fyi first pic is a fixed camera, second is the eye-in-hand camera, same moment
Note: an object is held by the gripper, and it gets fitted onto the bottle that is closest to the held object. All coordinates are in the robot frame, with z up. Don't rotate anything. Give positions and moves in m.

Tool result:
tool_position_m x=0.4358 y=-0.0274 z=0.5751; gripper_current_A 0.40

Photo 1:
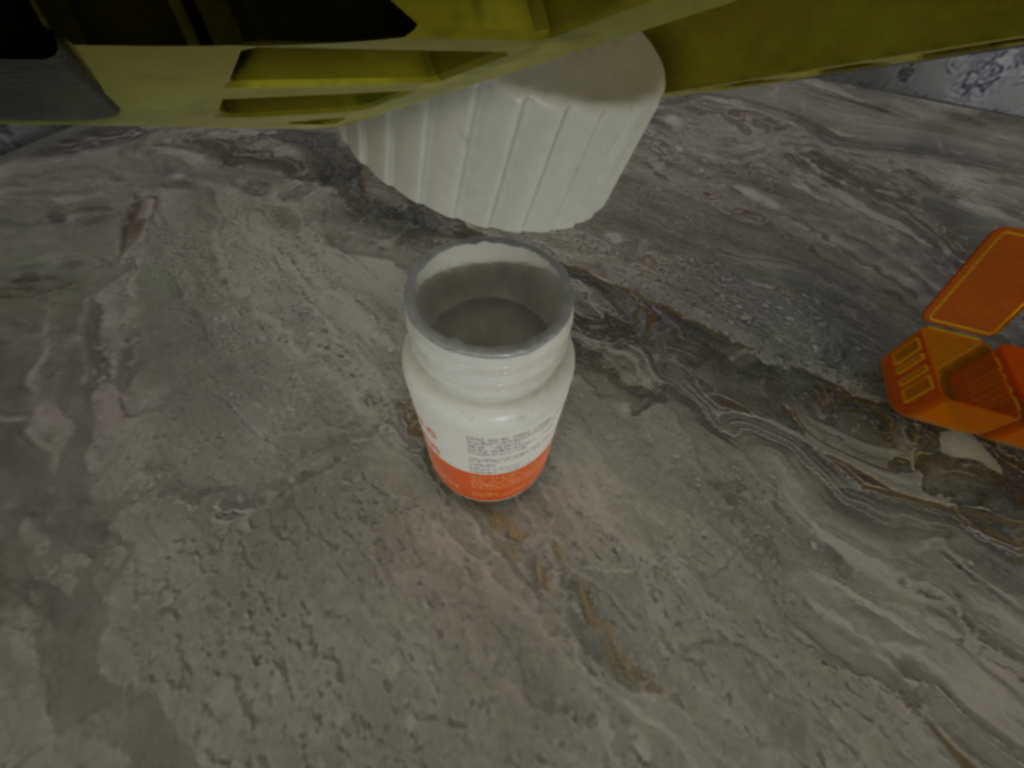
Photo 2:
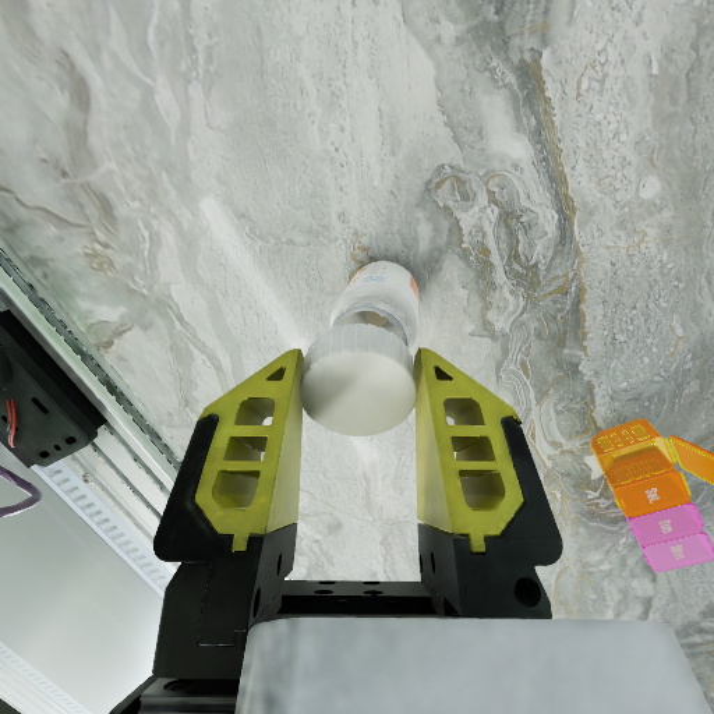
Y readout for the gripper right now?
-0.0274

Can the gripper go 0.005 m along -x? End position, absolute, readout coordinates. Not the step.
x=0.4308 y=-0.0274 z=0.5751
